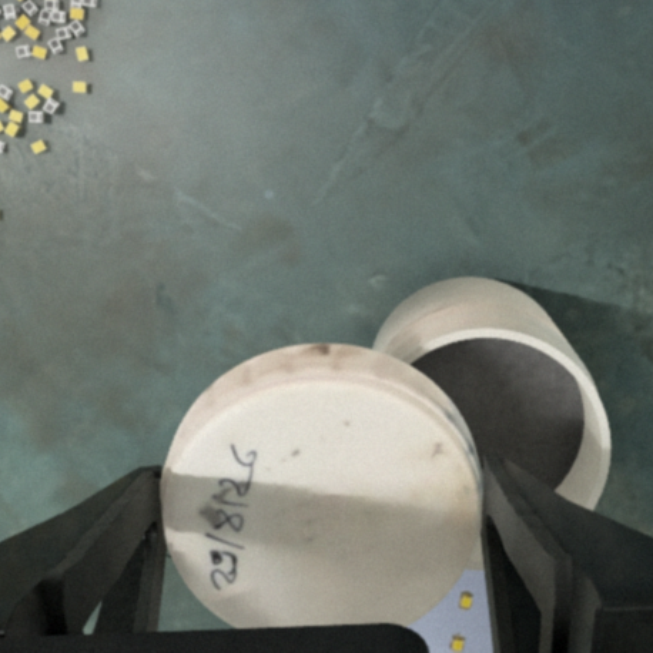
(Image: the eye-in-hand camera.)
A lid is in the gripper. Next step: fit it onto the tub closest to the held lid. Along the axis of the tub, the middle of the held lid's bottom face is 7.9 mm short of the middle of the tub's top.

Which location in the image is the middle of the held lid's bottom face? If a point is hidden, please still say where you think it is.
[324, 481]

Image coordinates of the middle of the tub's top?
[484, 452]

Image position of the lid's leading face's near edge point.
[324, 340]

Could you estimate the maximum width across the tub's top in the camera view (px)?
253 px

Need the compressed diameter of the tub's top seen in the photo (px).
238 px

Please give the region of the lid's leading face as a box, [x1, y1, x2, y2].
[168, 341, 476, 606]

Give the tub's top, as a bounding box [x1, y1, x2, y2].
[358, 328, 609, 570]

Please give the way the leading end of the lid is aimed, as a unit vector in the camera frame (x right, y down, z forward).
[-0.07, -0.39, 0.92]

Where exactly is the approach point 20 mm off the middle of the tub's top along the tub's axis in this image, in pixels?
[491, 485]

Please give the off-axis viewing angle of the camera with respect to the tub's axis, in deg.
19 degrees

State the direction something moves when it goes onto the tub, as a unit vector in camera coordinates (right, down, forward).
[-0.01, -0.18, 0.98]

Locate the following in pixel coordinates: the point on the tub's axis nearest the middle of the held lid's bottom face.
[487, 464]

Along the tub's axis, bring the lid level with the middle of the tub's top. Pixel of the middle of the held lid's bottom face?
[327, 468]

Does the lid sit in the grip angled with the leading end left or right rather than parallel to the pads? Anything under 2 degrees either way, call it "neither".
neither

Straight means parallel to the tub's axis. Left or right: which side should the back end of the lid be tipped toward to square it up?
Left

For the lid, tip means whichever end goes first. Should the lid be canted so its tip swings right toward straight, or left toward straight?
Right

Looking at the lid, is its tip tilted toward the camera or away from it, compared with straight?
toward

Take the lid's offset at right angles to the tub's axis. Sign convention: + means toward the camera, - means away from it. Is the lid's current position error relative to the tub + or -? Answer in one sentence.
The error is -.

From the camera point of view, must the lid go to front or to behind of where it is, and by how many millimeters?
To front, 4.1 mm
